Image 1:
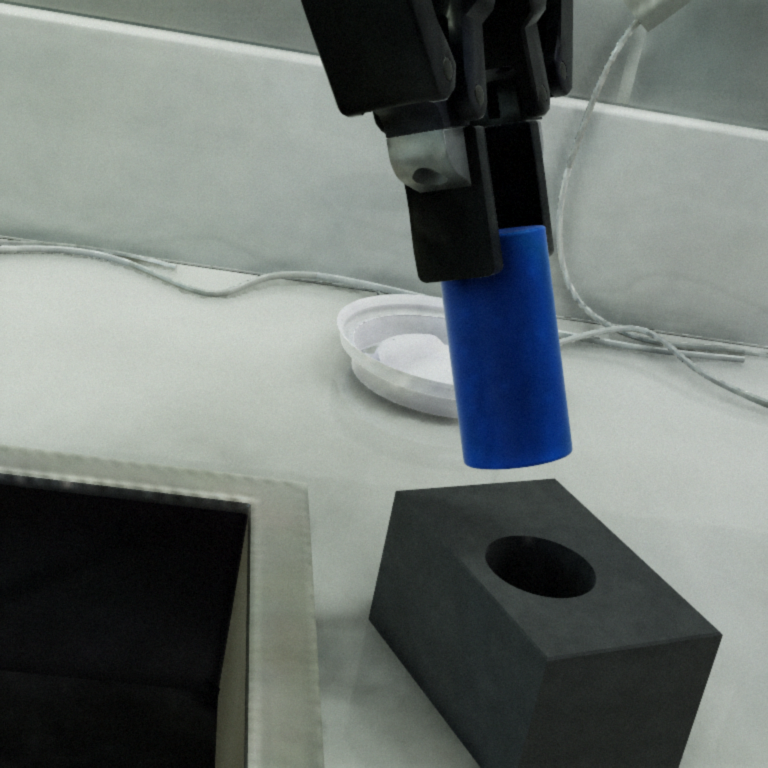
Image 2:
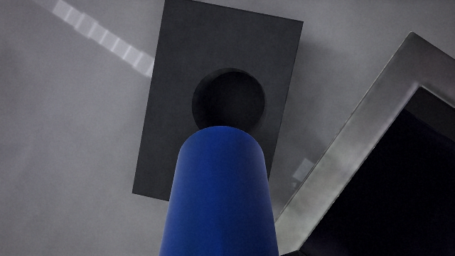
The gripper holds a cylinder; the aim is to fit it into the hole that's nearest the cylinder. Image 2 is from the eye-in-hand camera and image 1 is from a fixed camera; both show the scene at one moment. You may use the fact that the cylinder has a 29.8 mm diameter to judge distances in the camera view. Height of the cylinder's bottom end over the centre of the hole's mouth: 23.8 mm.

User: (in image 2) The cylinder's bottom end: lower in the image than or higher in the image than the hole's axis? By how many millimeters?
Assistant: Lower, 17.9 mm

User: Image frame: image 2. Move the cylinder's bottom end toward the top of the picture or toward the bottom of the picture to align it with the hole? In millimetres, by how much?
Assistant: Up, 17.9 mm

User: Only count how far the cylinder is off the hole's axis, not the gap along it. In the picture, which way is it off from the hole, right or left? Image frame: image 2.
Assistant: left

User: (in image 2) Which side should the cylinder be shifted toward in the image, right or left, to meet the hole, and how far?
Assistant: Right, 1.0 mm

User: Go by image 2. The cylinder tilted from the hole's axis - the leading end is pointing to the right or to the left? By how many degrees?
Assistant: Left, 4°

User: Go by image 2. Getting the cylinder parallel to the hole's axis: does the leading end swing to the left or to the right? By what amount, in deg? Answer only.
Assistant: Right, 4°

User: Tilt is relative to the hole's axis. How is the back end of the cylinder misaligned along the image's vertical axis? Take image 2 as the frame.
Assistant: Tilted down
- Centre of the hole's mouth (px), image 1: (540, 565)
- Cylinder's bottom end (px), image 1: (518, 457)
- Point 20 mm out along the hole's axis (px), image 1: (557, 501)
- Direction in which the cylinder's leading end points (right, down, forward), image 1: [0.13, 0.98, 0.14]
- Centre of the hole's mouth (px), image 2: (229, 106)
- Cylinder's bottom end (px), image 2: (221, 162)
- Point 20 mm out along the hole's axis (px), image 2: (224, 109)
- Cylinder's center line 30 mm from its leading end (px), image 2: (219, 228)
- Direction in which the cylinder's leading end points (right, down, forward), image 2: [0.00, -0.50, 0.86]
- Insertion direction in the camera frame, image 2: [0.08, -0.11, 0.99]
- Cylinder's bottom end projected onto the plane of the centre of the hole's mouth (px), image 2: (226, 150)
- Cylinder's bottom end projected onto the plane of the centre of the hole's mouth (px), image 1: (499, 532)

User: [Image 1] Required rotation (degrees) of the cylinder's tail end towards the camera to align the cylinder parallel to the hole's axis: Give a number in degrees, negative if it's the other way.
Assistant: 13

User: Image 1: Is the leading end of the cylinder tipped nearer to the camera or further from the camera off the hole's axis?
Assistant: Nearer

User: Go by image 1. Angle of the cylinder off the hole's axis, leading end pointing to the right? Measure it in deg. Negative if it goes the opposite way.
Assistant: 21

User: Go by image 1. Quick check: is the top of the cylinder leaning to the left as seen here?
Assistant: Yes.
